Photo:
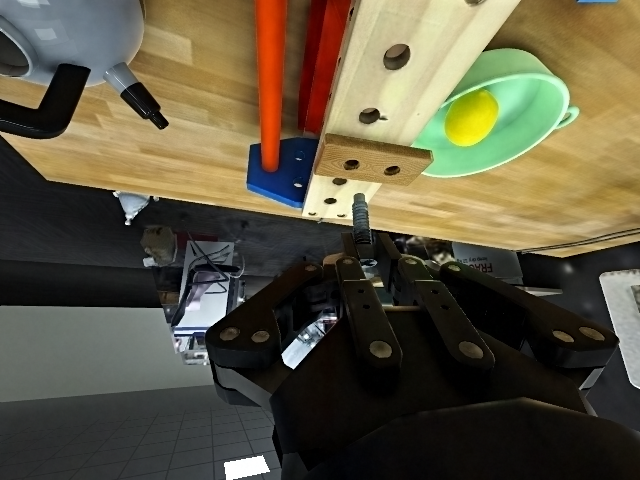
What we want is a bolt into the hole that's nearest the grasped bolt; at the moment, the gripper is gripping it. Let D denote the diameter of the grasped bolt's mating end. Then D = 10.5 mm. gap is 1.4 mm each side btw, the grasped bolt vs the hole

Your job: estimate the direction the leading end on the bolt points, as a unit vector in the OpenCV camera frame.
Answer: [0.00, -0.91, 0.42]
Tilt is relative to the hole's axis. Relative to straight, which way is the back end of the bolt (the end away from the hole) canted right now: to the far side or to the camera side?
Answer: Camera side
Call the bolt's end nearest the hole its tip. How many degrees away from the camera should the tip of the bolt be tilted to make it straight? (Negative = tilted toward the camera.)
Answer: -5°
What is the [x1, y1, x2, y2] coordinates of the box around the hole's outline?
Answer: [343, 160, 359, 170]
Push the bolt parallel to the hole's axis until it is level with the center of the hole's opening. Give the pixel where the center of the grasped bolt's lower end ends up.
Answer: x=356, y=158
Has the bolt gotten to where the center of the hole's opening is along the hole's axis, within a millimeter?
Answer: No
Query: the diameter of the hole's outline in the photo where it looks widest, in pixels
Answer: 17 px
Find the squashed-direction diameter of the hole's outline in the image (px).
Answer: 10 px
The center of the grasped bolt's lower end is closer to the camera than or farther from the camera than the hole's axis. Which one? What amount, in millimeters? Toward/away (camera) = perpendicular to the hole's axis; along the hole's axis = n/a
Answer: Closer, 8.5 mm
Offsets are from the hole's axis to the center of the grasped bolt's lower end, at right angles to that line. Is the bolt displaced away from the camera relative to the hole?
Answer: No
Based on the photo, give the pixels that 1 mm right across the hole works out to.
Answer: 1.3
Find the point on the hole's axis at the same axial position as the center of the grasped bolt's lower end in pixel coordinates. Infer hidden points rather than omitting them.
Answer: x=354, y=201
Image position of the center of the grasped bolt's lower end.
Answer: x=359, y=195
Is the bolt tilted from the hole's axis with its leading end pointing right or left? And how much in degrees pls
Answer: 0 degrees
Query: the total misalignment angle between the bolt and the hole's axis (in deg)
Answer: 5 degrees
